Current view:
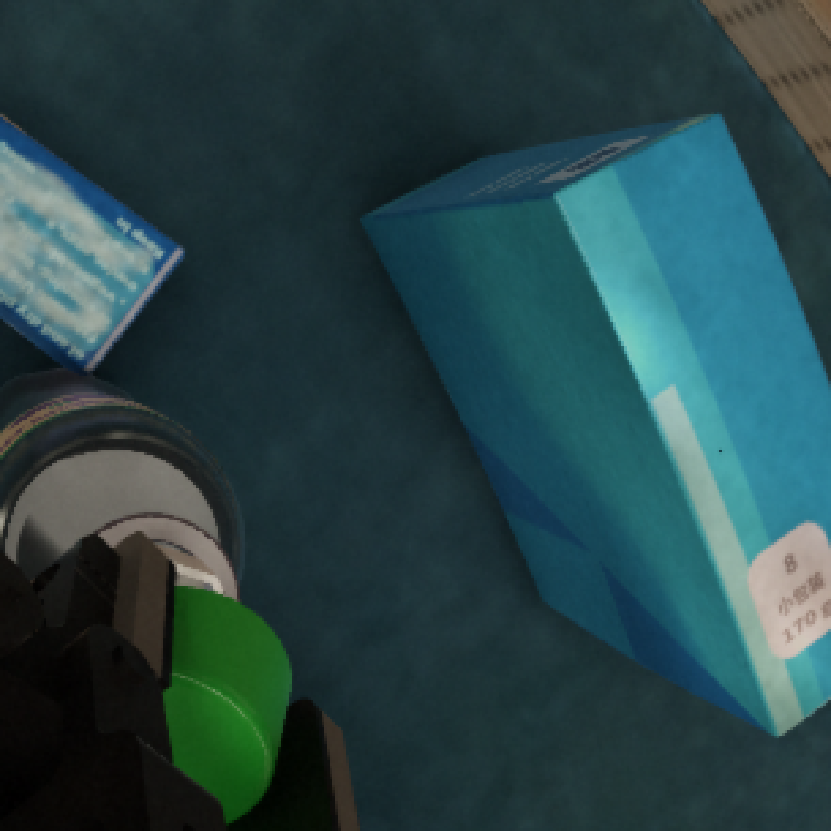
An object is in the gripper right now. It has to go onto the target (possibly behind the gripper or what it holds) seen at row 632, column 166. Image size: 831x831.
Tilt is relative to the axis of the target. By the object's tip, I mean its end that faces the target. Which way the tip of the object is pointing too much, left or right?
It points too much to the right.
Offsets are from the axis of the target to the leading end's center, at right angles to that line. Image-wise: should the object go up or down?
Down
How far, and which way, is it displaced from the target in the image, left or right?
2.1 mm left
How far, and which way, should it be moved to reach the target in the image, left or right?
2.1 mm right
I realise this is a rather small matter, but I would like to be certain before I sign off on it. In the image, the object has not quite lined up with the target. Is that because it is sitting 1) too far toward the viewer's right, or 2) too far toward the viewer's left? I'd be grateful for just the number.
2
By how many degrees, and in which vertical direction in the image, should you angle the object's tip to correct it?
22° down
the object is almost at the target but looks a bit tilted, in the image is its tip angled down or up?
its tip is angled up.
